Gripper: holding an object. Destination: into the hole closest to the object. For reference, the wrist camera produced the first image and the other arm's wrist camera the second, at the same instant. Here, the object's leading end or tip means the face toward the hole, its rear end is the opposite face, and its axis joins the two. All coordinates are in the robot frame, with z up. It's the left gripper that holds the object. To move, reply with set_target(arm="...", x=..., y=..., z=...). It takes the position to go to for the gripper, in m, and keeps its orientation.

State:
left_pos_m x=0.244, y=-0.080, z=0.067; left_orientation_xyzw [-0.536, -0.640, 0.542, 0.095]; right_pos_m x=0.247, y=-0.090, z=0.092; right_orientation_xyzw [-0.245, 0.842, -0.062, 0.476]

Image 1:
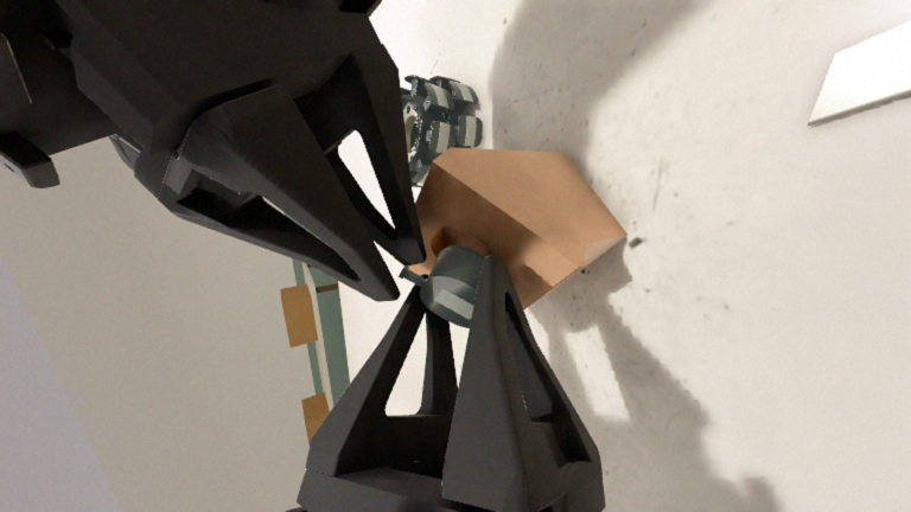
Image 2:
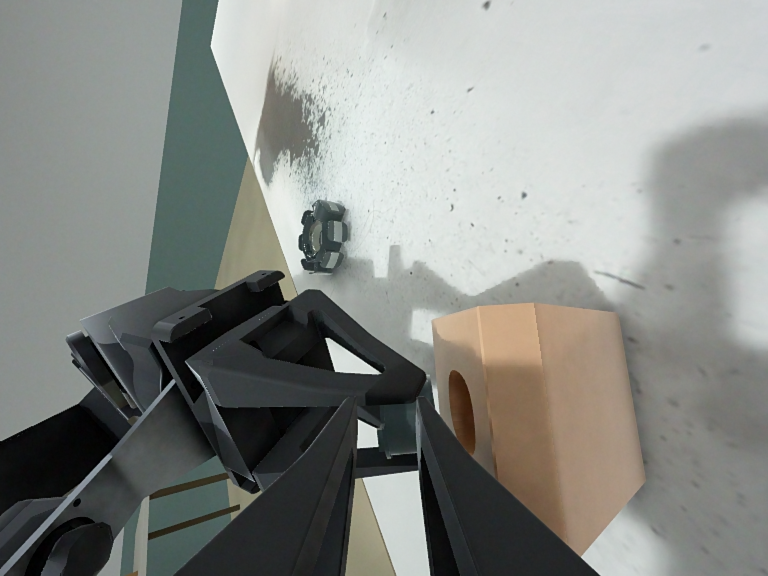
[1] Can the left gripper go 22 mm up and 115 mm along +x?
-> set_target(arm="left", x=0.359, y=-0.080, z=0.089)
